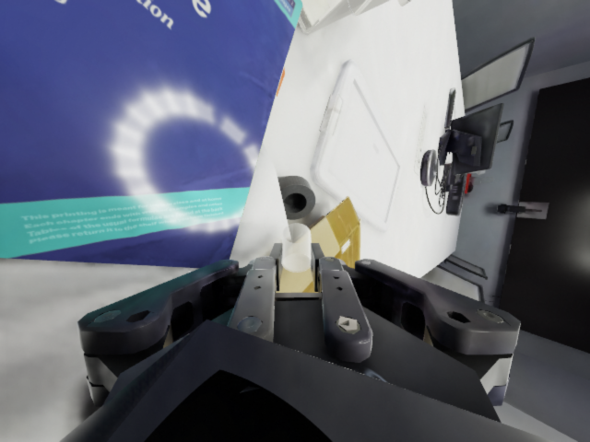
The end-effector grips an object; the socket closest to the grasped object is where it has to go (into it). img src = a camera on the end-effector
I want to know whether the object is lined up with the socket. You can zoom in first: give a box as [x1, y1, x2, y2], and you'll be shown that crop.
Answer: [210, 170, 340, 300]
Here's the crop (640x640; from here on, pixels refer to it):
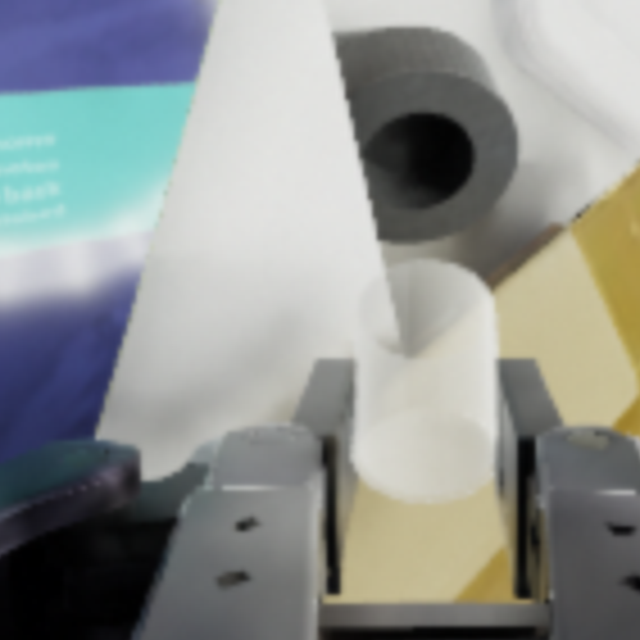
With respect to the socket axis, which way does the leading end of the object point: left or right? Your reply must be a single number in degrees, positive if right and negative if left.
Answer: +9
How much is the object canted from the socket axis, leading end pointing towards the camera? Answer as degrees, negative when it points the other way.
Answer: -3
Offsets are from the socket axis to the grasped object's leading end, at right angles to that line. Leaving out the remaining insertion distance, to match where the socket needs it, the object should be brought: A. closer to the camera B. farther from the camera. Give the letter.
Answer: B
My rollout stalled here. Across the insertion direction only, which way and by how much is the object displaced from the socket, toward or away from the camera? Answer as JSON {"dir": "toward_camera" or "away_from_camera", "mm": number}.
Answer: {"dir": "toward_camera", "mm": 5.8}
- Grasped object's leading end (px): [425, 312]
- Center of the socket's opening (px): [418, 163]
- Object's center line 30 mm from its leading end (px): [426, 448]
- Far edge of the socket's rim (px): [429, 207]
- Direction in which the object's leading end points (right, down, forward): [0.00, -0.62, 0.78]
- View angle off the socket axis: 35 degrees
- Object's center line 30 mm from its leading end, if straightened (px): [459, 448]
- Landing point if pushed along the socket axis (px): [384, 150]
